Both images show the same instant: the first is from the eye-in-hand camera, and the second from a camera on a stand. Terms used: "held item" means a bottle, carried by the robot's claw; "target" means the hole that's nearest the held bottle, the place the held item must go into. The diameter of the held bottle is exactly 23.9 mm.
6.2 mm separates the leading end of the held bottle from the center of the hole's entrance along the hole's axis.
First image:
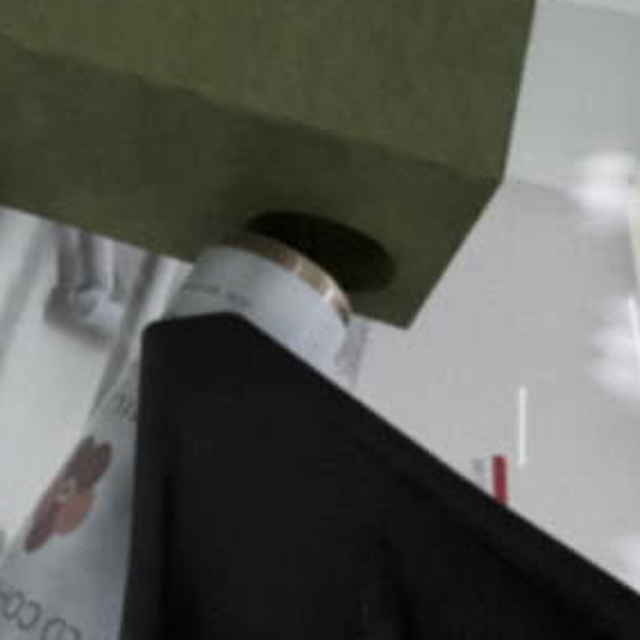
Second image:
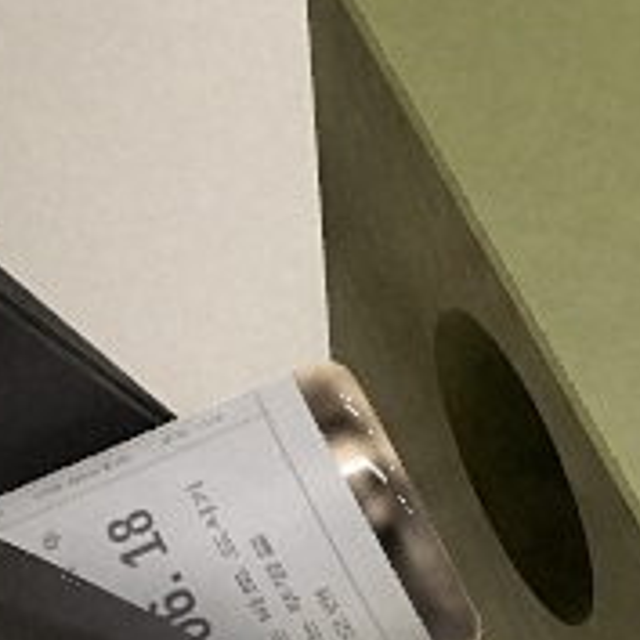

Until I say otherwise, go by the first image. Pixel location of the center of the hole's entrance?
(318, 254)
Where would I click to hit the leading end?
(283, 277)
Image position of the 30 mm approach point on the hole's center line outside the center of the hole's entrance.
(259, 449)
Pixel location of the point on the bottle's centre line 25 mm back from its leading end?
(193, 429)
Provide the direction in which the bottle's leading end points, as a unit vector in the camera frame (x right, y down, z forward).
[0.46, -0.74, 0.49]
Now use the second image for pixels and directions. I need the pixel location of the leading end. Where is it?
(418, 501)
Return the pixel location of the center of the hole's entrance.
(511, 473)
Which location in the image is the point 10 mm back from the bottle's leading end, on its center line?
(293, 558)
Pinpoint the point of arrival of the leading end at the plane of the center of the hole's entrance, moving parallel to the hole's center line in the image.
(493, 472)
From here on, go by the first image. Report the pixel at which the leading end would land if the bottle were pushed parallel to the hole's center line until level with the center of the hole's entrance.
(295, 240)
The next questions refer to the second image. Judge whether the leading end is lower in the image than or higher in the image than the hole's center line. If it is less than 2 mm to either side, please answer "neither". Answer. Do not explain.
neither
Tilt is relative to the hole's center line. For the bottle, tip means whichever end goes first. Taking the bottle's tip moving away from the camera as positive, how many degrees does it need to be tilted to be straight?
11°
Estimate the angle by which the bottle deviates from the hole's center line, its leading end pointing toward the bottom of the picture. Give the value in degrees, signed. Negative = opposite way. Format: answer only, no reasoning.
-3
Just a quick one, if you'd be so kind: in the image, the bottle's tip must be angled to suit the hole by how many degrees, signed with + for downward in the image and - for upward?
+3°
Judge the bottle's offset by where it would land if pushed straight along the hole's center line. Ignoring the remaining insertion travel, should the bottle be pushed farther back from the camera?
No.
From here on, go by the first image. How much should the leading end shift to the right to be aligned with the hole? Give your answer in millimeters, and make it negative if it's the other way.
4
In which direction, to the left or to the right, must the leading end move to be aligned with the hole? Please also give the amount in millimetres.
4 mm right
